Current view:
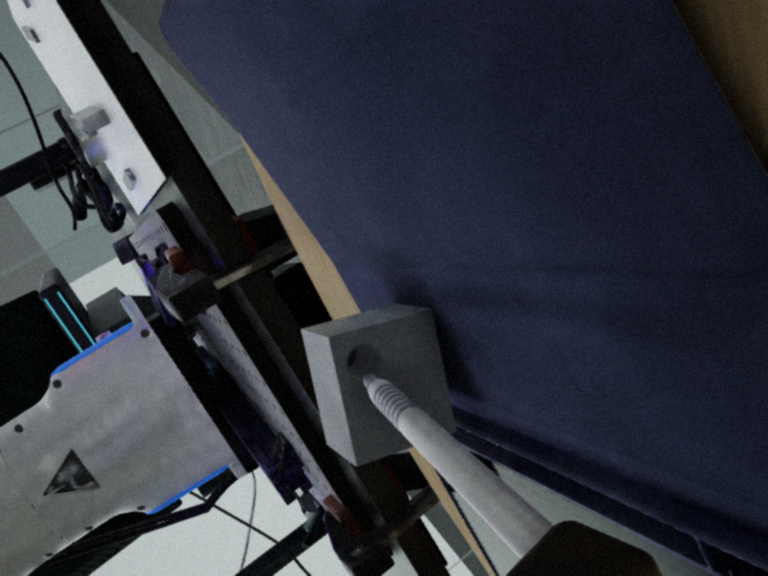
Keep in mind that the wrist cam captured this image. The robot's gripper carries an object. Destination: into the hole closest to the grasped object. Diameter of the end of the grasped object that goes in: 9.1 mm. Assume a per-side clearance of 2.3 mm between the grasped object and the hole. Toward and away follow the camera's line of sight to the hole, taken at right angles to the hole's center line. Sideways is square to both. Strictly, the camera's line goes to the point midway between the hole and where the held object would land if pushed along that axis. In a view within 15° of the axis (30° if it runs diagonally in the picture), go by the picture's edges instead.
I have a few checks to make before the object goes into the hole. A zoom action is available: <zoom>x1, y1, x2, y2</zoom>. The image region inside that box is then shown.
<zoom>320, 330, 430, 440</zoom>
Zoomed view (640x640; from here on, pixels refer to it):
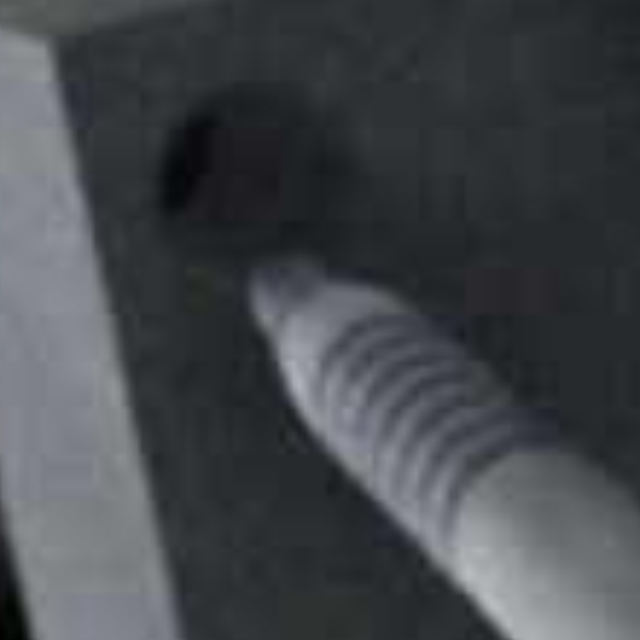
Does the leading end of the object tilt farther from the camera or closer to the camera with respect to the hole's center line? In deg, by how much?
3.8 degrees farther
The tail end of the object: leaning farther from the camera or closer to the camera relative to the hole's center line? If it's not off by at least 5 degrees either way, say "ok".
ok
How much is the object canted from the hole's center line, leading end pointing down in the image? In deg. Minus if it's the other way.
-7.2
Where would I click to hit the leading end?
(279, 286)
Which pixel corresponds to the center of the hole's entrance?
(260, 186)
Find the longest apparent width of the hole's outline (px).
220
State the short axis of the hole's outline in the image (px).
201
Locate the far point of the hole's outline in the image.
(354, 223)
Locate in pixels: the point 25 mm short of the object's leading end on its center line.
(392, 396)
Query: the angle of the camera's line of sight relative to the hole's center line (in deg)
22.0
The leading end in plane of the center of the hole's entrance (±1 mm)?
No
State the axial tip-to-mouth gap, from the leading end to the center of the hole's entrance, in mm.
7.6
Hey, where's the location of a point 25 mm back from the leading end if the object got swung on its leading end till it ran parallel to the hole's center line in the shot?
(439, 352)
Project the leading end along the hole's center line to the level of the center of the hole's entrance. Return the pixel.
(235, 268)
